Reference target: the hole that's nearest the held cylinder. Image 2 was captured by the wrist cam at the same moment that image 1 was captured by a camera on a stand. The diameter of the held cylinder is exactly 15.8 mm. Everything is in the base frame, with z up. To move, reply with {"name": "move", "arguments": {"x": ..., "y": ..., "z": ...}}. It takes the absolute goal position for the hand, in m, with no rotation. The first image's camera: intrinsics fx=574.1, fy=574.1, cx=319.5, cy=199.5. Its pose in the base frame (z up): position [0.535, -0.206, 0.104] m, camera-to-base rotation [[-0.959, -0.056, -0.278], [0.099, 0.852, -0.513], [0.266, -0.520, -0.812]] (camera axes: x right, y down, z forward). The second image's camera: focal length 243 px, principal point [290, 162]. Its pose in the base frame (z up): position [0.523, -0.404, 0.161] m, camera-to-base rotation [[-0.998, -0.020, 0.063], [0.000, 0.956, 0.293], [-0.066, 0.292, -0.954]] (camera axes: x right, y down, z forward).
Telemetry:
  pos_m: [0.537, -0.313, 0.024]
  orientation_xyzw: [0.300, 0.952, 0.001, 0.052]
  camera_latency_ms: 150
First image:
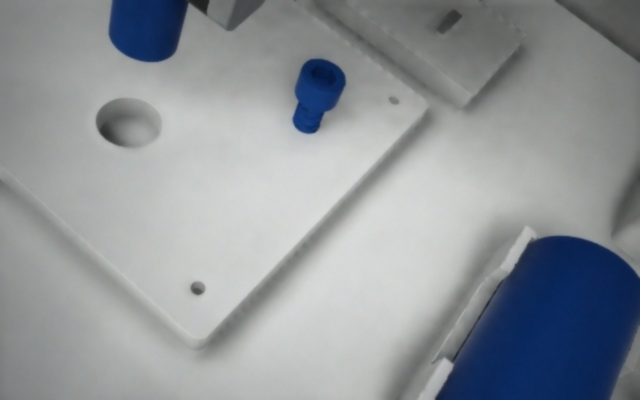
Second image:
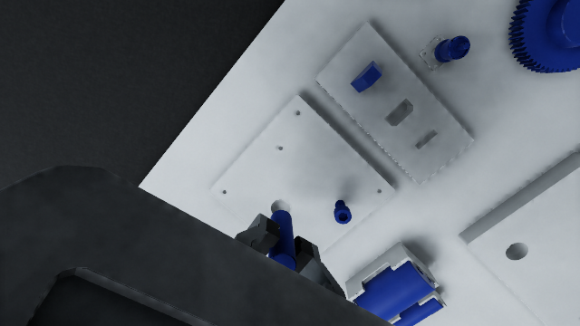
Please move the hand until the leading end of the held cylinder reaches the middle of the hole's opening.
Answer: {"name": "move", "arguments": {"x": 0.540, "y": -0.308, "z": -0.002}}

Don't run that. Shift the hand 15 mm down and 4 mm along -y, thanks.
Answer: {"name": "move", "arguments": {"x": 0.537, "y": -0.317, "z": 0.009}}

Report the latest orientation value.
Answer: [0.300, 0.952, 0.001, 0.052]
